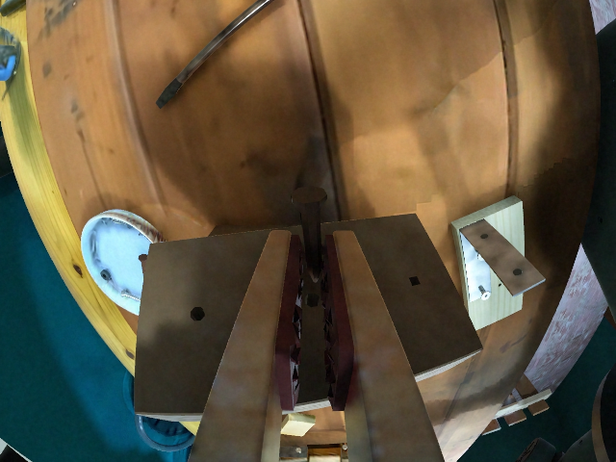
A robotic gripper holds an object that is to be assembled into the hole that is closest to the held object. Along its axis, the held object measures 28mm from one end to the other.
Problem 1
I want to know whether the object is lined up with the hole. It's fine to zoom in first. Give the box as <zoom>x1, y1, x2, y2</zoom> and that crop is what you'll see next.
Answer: <zoom>250, 200, 390, 340</zoom>
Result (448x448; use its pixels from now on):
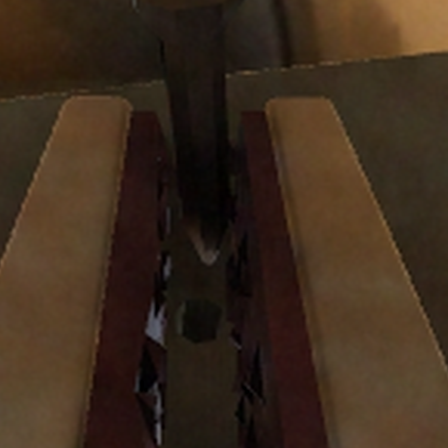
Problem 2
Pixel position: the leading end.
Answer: [208, 260]
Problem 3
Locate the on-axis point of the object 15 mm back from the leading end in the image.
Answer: [198, 125]
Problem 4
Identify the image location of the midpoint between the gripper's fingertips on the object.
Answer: [197, 198]
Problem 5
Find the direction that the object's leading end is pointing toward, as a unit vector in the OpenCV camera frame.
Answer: [0.07, 0.81, 0.58]
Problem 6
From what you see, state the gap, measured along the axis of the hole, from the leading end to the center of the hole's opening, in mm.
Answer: 11.8
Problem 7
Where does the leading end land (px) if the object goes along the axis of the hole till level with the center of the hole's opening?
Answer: [200, 320]
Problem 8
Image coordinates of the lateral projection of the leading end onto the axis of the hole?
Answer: [208, 260]
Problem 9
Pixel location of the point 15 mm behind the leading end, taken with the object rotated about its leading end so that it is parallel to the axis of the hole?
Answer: [223, 158]
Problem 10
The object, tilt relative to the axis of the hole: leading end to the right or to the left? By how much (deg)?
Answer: 9° right
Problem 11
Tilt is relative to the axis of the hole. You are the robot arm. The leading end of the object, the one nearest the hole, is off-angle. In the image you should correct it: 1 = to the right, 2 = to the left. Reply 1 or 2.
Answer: 2
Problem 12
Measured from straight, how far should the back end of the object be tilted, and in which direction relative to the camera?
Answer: 13°, toward the camera
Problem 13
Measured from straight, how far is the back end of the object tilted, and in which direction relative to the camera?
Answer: 13°, away from the camera
